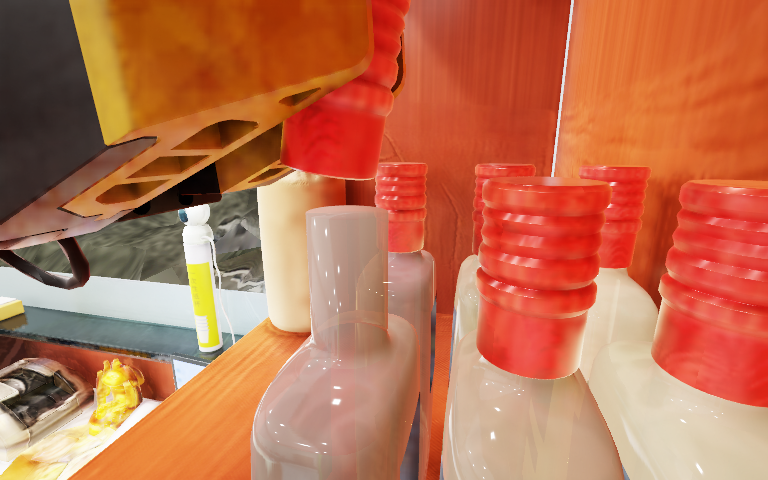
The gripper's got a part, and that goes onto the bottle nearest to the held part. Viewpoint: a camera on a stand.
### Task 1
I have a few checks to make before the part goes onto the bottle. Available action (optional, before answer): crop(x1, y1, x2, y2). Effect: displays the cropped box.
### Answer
crop(230, 50, 420, 240)
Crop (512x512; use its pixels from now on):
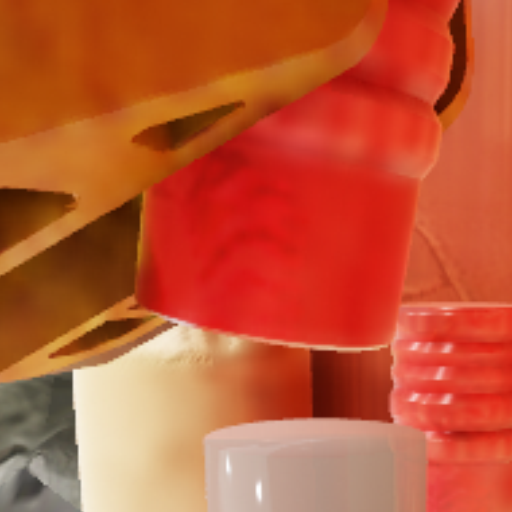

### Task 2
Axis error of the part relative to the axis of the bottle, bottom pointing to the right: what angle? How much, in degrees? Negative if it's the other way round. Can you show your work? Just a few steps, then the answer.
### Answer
Bottom at (266, 324)
10 mm back along its center line: (283, 195)
If it were straight, that would be at (261, 194)
The difference has a component of 22.2 px to the right
At about 12.95 px/mm, that's 22.2 / 12.95 = 1.7 mm
Its back end leans asin(1.7 / 10) = 10° that way, so its bottom points to the left
Answer: -10

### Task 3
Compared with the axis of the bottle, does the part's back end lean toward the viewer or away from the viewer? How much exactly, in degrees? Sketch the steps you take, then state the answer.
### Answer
If it were straight, the part would be seen about 87° from end-on
It's seen about 82° from end-on
Its back end leans 87 - 82 = 5° toward the viewer, so its bottom points away from the viewer
Answer: 5° toward

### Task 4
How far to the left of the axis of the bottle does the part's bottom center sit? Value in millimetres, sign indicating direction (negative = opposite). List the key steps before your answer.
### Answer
Bottom at (266, 324), bottle at (316, 435)
Gap along the axis ≈ 9.1 mm
Pushed straight on, it lands at (271, 435)
Its miss has a component of 45.3 px to the left
Scale that way ≈ 12.11 px/mm
Offset = 45.3 / 12.11 = 3.7 mm
Answer: 3.7

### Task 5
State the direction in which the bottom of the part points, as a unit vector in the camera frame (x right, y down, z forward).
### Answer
[-0.18, 0.94, 0.30]

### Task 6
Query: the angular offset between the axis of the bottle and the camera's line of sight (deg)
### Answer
80

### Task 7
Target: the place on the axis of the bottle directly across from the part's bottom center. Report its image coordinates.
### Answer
(313, 324)
